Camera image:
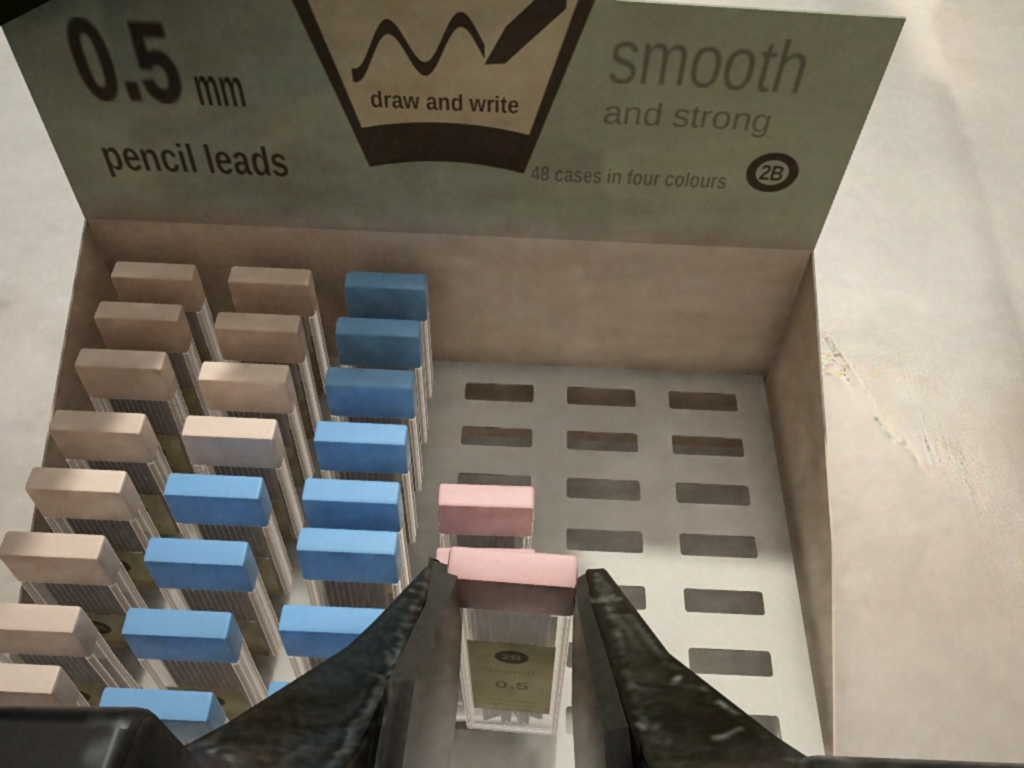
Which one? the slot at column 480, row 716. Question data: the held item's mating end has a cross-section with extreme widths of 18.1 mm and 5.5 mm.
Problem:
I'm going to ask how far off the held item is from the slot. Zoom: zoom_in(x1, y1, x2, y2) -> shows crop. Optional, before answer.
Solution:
zoom_in(370, 528, 610, 768)
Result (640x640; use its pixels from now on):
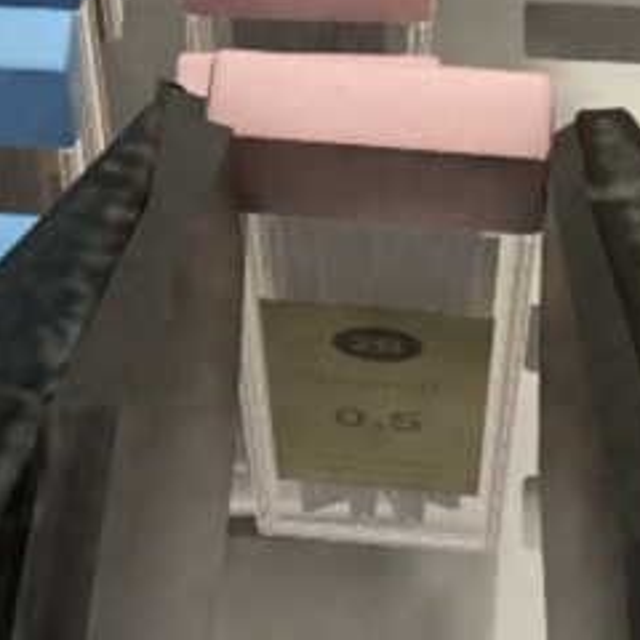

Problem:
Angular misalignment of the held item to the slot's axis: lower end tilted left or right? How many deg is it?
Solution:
right, 1°

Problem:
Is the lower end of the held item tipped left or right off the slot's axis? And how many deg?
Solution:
right, 1°

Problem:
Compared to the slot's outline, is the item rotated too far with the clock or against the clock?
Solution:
with

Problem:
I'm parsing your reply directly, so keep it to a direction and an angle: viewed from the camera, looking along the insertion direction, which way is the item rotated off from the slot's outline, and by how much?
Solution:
clockwise 3°

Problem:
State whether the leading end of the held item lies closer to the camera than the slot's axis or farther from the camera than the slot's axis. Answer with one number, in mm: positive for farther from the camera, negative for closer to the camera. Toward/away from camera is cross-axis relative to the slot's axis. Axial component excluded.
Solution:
-2

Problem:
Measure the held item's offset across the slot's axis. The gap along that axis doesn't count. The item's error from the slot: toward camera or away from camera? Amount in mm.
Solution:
Toward camera, 2 mm.

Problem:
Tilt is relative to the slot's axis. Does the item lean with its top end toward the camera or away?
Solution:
toward

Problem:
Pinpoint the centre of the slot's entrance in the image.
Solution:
[295, 501]

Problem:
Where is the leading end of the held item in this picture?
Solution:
[380, 510]

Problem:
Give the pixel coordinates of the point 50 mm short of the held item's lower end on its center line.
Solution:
[380, 266]

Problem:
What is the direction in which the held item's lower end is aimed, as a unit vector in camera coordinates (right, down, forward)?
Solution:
[0.00, 0.57, 0.82]

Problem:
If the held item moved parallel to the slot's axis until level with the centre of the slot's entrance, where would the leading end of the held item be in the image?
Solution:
[379, 524]

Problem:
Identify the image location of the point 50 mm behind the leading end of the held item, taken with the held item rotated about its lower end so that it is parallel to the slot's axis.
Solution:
[402, 207]
